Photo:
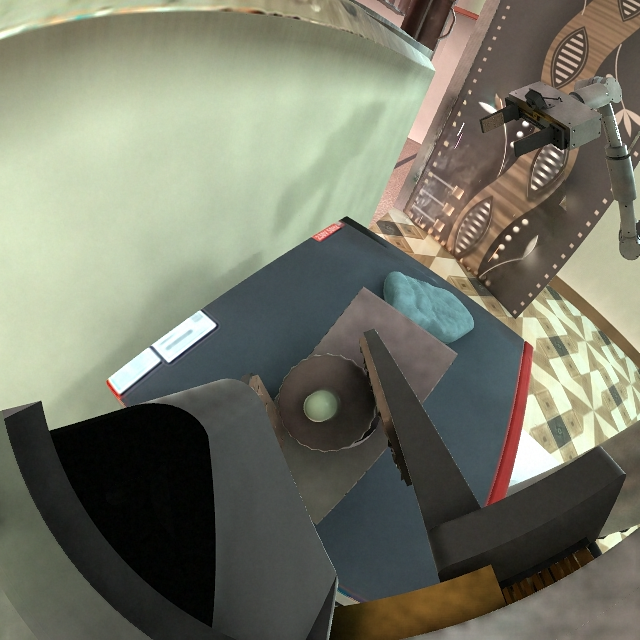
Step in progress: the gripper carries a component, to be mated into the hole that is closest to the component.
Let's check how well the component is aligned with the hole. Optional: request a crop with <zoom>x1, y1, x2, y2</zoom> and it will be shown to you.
<zoom>240, 320, 420, 500</zoom>
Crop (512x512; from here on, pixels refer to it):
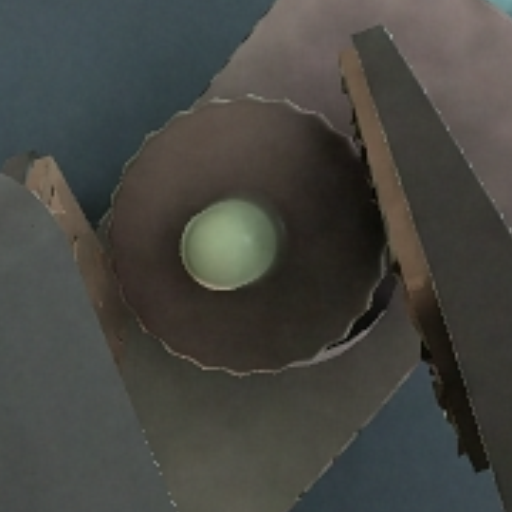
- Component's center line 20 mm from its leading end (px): (225, 246)
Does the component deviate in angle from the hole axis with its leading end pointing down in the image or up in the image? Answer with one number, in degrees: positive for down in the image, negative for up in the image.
-4
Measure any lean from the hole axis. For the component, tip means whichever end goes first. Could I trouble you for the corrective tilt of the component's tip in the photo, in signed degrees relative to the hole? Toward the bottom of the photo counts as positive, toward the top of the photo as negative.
+4°
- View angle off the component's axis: 10°
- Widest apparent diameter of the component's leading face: 269 px
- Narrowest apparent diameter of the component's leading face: 265 px
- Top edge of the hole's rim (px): (281, 131)
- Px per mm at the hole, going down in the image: 6.5
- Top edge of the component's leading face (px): (251, 96)
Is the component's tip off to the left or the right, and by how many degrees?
The left, 2°
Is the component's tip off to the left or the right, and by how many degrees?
The left, 2°
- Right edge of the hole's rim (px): (402, 247)
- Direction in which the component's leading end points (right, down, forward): [0.18, 0.17, 0.97]
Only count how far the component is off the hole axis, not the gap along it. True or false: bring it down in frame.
True
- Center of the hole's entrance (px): (282, 250)
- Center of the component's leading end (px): (253, 232)
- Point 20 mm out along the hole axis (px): (257, 253)
